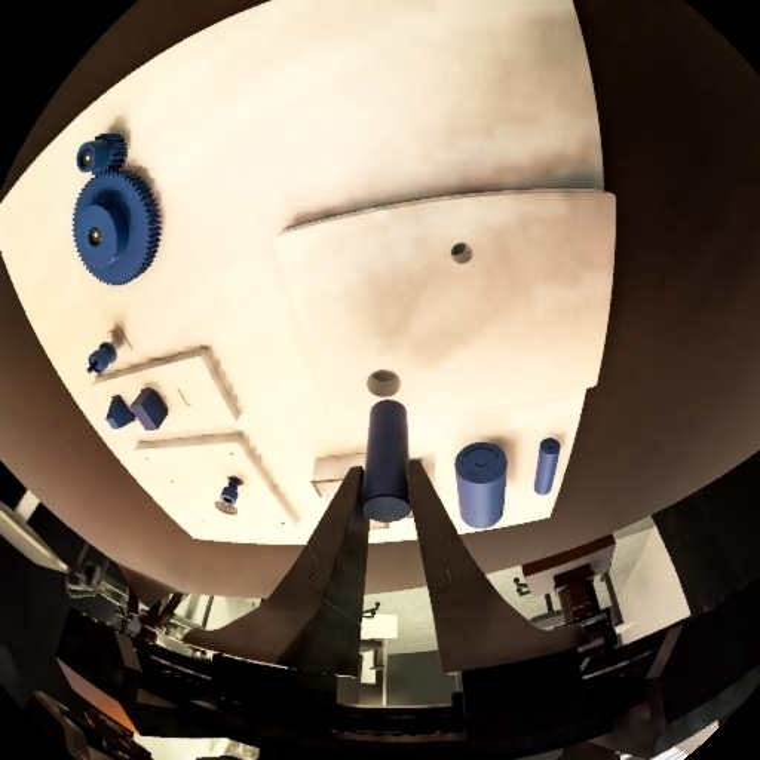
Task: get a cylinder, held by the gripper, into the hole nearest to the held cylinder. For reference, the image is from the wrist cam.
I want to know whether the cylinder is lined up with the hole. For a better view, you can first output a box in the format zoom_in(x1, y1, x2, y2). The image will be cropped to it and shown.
zoom_in(240, 300, 510, 570)
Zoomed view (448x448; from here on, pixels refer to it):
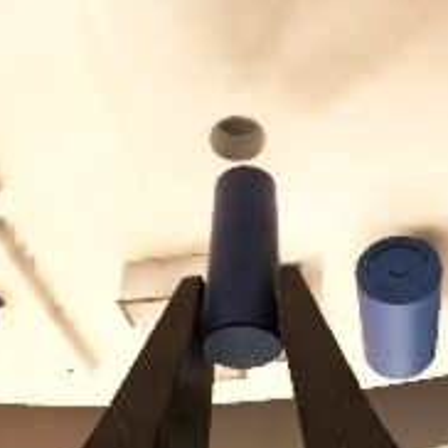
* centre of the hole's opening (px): (237,139)
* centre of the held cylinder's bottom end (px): (245,188)
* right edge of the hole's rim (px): (265,140)
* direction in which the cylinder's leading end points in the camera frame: [0.03, -0.55, 0.83]
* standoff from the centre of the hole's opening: 26.2 mm
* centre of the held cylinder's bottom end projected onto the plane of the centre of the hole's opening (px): (245,130)

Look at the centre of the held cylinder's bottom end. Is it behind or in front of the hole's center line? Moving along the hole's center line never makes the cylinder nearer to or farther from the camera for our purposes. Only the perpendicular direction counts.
in front

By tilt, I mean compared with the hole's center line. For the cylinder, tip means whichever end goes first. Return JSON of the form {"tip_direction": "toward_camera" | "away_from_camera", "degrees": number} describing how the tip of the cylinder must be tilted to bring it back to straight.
{"tip_direction": "toward_camera", "degrees": 2.0}

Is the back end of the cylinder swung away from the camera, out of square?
No
